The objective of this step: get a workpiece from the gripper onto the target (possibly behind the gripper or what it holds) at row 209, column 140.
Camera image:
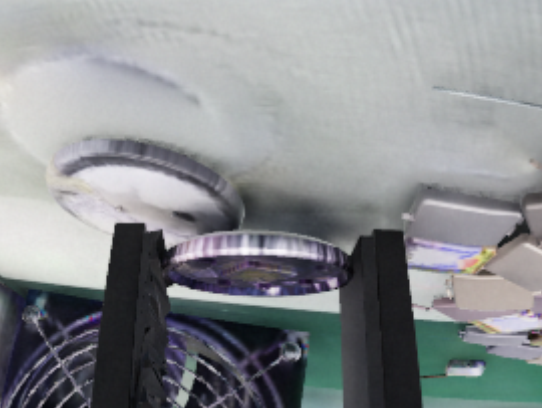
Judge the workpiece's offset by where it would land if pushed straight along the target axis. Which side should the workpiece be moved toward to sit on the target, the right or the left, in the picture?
left
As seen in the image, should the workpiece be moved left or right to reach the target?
Left
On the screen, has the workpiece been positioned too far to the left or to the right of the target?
It has been positioned too far to the right.
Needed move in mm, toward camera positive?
-7 mm
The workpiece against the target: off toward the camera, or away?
toward the camera
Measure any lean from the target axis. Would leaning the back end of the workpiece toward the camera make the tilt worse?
No
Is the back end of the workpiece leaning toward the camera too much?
No
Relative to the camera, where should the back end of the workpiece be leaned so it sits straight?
Toward the camera
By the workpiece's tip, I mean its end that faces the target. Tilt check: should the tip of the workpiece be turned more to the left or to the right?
right
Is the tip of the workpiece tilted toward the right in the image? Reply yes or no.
no
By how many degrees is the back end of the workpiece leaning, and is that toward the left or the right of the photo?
8.1°, toward the right.
